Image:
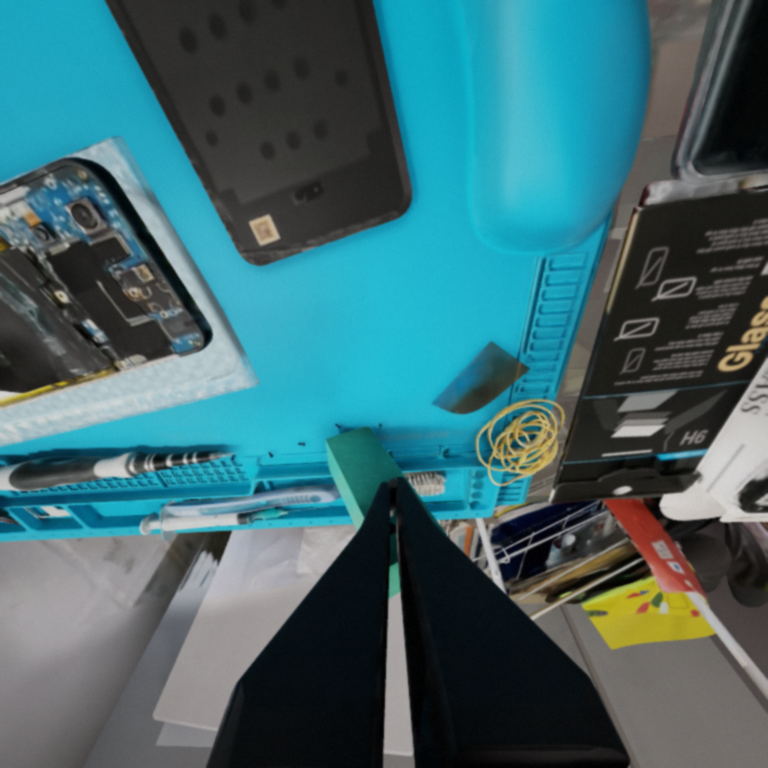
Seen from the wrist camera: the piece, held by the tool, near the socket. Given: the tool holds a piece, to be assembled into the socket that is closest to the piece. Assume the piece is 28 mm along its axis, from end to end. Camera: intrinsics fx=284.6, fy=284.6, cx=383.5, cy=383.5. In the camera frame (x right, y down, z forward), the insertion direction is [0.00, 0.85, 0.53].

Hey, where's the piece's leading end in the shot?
(391, 515)
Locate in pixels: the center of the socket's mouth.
(390, 528)
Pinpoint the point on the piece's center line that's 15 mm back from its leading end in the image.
(392, 499)
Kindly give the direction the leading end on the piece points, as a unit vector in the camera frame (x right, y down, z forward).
[-0.01, 0.74, 0.67]
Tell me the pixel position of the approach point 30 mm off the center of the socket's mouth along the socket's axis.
(391, 481)
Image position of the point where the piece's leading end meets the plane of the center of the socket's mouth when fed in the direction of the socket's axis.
(391, 522)
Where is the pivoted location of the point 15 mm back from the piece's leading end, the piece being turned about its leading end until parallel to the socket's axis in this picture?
(392, 493)
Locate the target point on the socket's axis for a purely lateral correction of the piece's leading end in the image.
(390, 521)
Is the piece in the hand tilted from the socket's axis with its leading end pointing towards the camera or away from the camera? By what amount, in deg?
10° away
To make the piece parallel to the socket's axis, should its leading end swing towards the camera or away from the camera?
Towards
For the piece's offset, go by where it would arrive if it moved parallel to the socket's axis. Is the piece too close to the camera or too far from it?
Too far
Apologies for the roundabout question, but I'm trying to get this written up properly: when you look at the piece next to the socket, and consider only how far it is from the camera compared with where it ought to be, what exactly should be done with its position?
Move it closer to the camera
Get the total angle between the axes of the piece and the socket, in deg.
10
